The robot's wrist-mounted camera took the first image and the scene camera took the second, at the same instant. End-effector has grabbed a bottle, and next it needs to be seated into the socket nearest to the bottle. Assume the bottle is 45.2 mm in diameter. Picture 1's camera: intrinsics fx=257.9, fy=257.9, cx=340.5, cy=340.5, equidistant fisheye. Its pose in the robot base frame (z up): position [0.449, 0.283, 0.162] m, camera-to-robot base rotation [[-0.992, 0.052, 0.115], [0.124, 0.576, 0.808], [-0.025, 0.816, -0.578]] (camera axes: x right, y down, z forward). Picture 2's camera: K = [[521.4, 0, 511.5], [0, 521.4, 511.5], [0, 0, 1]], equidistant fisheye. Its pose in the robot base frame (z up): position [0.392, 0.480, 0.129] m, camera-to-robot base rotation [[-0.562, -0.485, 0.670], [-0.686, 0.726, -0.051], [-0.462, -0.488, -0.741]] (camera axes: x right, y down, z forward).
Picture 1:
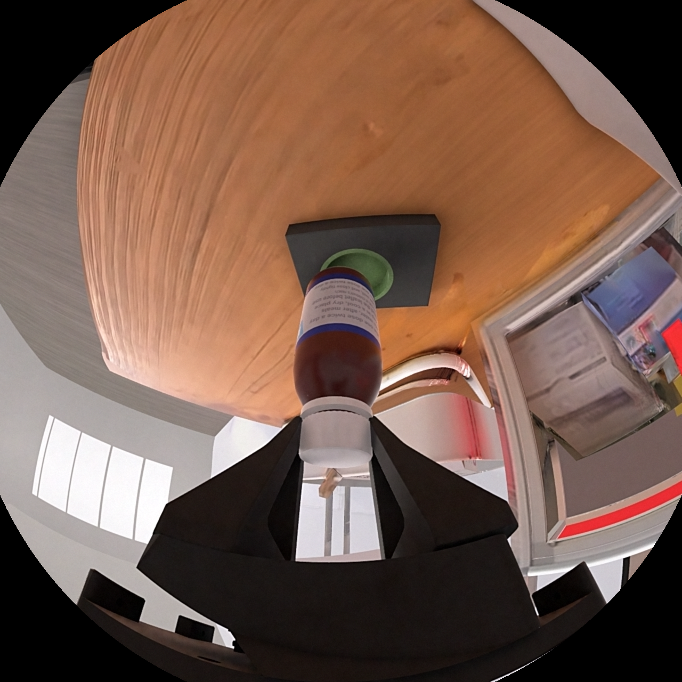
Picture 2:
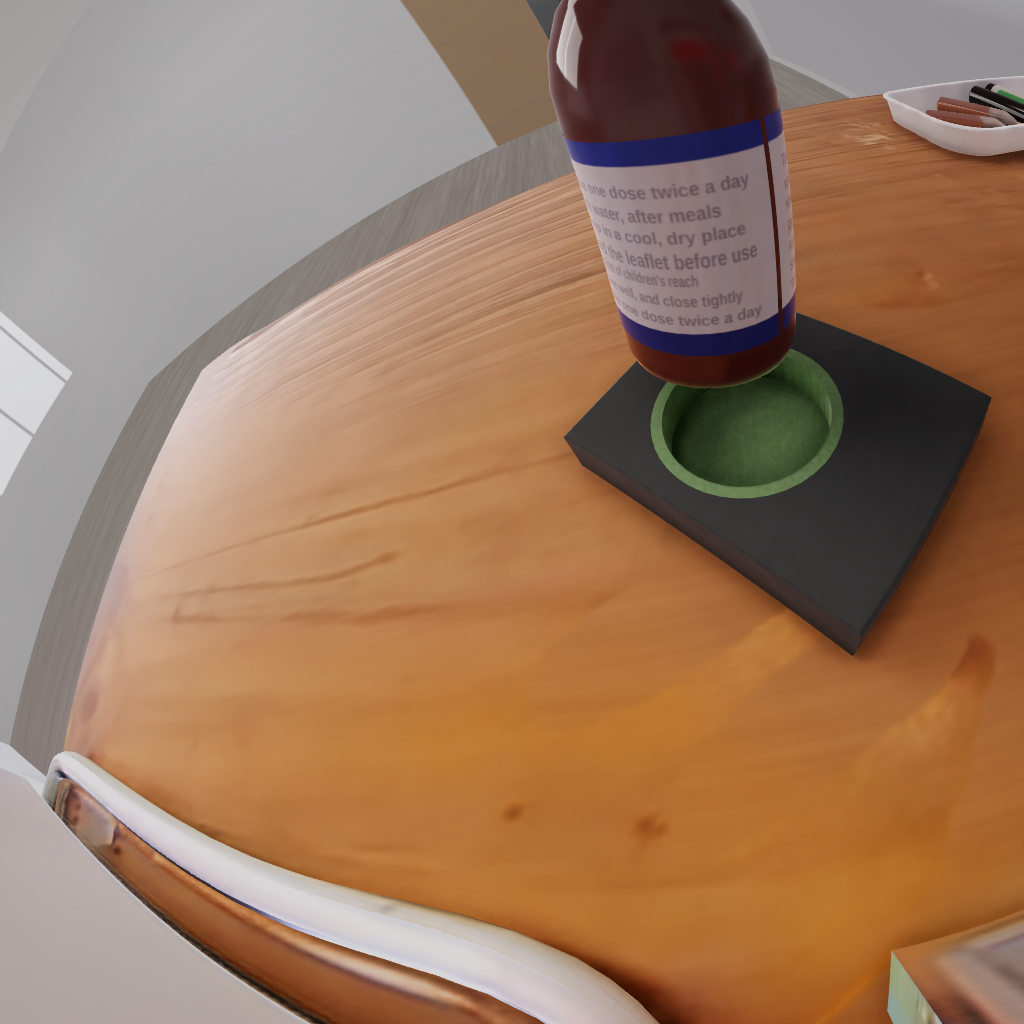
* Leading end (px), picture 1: (339, 292)
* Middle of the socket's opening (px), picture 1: (356, 279)
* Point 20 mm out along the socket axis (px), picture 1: (356, 298)
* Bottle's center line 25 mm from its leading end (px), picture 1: (339, 316)
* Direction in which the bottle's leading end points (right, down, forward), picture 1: [0.01, -0.72, 0.69]
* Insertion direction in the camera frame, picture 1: [0.02, -0.82, 0.58]
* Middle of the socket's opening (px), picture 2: (745, 411)
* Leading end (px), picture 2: (711, 338)
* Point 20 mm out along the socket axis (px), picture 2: (734, 360)
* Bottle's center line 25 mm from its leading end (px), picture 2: (699, 255)
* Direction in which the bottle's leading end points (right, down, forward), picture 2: [0.34, 0.57, 0.74]
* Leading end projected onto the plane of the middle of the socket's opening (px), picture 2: (723, 384)
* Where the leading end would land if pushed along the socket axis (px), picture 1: (340, 275)
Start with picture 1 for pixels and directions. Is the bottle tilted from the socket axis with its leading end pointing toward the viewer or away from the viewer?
Away
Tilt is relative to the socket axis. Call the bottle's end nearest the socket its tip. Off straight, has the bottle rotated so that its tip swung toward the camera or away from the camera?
Away from the camera
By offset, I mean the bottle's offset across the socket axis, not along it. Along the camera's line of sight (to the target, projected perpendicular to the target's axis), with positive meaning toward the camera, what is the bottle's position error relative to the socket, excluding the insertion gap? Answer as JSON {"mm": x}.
{"mm": 4.0}
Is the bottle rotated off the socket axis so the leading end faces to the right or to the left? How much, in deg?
1 deg left
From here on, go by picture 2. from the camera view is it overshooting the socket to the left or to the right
to the left
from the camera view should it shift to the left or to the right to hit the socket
to the right
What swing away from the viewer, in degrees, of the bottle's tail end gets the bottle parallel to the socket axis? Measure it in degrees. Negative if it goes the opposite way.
-5
